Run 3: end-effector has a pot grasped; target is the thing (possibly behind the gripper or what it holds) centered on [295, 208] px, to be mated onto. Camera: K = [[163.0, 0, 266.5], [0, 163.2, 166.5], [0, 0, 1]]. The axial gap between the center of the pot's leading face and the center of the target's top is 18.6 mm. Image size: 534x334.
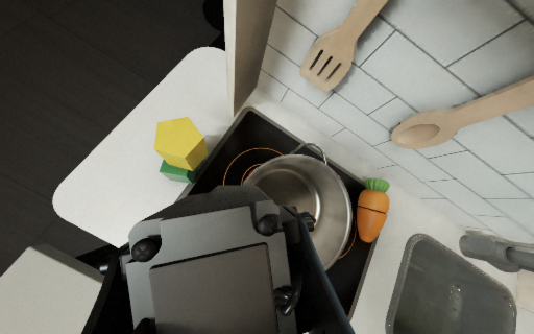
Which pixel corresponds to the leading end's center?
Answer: [280, 207]

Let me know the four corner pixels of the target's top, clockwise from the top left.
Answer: [249, 108], [386, 200], [346, 320], [169, 219]

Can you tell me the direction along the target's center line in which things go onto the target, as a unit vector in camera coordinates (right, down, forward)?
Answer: [-0.22, 0.19, 0.96]

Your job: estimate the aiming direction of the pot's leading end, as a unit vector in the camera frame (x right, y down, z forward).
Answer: [-0.20, 0.04, 0.98]

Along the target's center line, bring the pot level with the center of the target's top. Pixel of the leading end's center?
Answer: [276, 206]

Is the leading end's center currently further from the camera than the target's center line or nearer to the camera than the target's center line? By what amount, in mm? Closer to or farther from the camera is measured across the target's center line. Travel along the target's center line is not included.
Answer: 27.2 mm nearer

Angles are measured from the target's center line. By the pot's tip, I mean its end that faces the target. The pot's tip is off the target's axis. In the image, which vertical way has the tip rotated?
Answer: Up
